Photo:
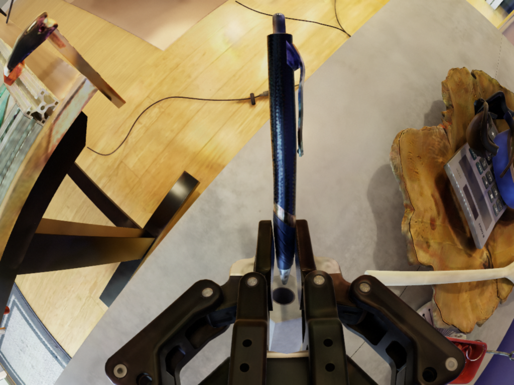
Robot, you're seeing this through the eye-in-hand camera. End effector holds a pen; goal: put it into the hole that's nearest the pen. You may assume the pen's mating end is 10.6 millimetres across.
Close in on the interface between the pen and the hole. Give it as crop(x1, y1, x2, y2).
crop(230, 230, 330, 330)
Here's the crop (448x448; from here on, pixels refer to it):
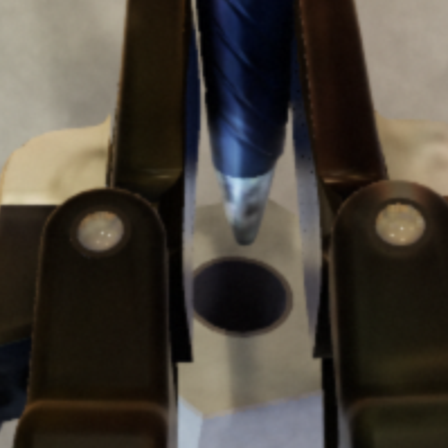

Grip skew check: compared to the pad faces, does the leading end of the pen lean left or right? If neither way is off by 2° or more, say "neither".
neither

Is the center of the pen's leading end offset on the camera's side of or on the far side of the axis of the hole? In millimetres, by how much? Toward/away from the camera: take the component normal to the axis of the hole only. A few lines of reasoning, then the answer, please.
Leading end at (244, 238), hole at (238, 295)
Gap along the axis ≈ 4.2 mm
Pushed straight in, it lands at (241, 259)
Its miss has a component of 36.3 px away from the camera
Scale that way ≈ 5.16 px/mm
Offset = 36.3 / 5.16 = 7.0 mm
Answer: Far side, 7.0 mm

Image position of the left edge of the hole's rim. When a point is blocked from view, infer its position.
(188, 287)

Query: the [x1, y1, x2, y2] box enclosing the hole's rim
[188, 260, 286, 331]

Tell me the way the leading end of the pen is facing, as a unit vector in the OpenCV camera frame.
[0.05, 0.91, 0.41]

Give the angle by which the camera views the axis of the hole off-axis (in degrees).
43°
